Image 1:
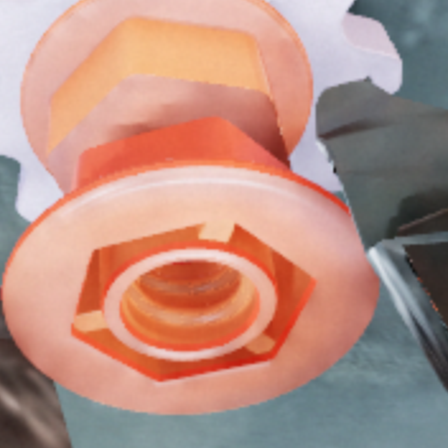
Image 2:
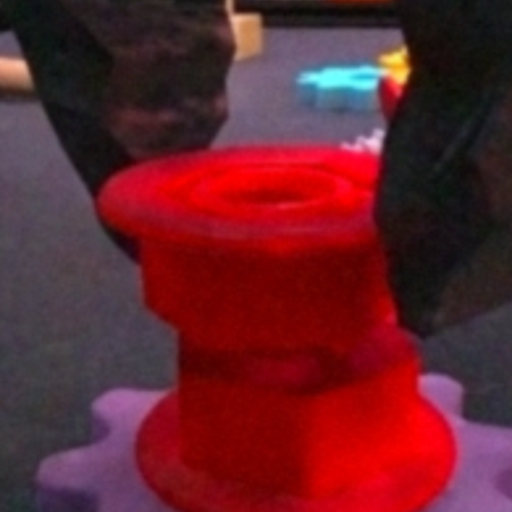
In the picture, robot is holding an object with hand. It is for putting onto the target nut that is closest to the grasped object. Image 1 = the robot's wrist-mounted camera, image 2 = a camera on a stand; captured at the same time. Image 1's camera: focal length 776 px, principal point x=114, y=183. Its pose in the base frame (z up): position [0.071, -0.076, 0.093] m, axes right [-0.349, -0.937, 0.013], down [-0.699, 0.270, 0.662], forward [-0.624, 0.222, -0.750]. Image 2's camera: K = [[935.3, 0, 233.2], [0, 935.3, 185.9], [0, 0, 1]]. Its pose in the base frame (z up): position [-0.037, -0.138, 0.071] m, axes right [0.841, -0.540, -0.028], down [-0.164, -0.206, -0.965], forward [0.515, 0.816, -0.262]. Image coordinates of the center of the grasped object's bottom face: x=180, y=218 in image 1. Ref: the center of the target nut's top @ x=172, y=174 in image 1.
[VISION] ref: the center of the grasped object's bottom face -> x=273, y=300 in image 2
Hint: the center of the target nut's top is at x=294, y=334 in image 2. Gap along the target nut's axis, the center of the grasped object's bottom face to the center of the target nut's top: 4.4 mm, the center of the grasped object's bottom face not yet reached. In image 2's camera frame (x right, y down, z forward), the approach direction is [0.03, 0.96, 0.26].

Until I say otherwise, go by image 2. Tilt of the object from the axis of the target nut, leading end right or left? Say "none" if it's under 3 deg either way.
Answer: none
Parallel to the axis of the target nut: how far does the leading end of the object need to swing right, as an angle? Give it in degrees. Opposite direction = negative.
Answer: +0.3
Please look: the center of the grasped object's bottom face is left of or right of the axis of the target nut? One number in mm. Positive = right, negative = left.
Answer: -2.1
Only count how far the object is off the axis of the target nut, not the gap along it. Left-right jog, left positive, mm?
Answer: -2.1 mm
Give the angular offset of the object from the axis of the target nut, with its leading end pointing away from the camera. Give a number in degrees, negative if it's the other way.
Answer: -0.5
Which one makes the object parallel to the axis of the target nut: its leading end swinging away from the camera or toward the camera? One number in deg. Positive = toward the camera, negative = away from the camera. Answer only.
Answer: -0.5
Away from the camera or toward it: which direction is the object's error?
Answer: Toward the camera.
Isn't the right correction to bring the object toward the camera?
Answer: No
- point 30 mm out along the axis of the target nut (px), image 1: x=199, y=424
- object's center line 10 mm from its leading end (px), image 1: x=187, y=290
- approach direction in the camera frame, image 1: [-0.01, -0.66, 0.75]
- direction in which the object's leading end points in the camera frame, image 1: [-0.01, -0.66, 0.75]
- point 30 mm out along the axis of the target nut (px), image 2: x=290, y=51
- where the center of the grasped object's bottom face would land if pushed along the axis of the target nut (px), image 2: x=274, y=339
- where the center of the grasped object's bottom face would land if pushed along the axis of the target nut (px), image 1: x=177, y=189
